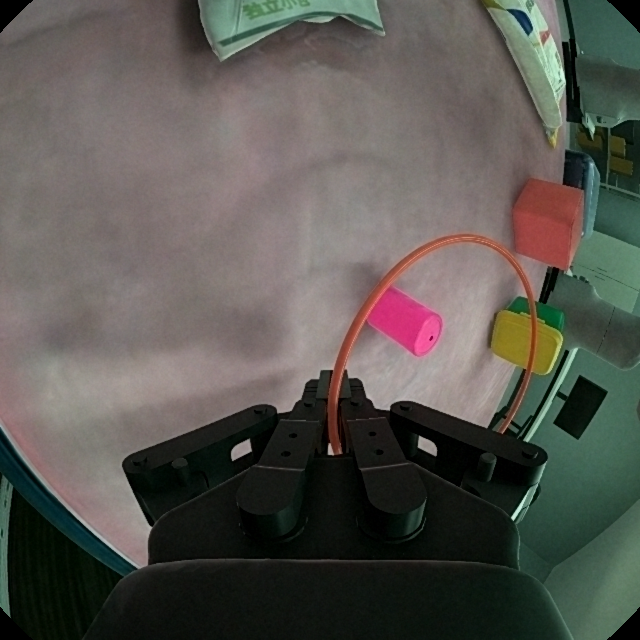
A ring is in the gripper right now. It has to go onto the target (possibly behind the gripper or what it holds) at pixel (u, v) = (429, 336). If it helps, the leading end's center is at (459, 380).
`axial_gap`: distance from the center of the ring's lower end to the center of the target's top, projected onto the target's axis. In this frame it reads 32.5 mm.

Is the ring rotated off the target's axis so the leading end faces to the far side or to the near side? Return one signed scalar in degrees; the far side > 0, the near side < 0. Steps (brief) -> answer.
Leading end at (459, 380)
10 mm back along its center line: (472, 387)
If it were straight, that would be at (474, 390)
The difference has a component of 1.7 px to the near side
At about 0.55 px/mm, that's 1.7 / 0.55 = 3.1 mm
Its rear end leans asin(3.1 / 10) = 18° that way, so its leading end points to the far side
Final answer: 18
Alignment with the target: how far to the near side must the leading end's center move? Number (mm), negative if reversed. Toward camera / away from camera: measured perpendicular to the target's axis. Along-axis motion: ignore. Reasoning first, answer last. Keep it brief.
Leading end at (459, 380), target at (429, 336)
Gap along the axis ≈ 32.5 mm
Pushed straight on, it lands at (414, 351)
Its miss has a component of 4.9 px to the near side
Scale that way ≈ 0.84 px/mm
Offset = 4.9 / 0.84 = 5.8 mm
Final answer: -5.8
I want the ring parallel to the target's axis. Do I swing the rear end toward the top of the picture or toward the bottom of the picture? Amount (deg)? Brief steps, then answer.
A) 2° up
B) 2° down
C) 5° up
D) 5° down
Leading end at (459, 380)
10 mm back along its center line: (472, 387)
If it were straight, that would be at (474, 390)
The difference has a component of 1.8 px toward the top of the picture
At about 2.04 px/mm, that's 1.8 / 2.04 = 0.9 mm
Its rear end leans asin(0.9 / 10) = 5° that way, so its leading end points toward the bottom of the picture
Final answer: D
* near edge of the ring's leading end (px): (347, 325)
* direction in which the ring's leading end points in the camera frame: [-0.33, -0.20, 0.92]
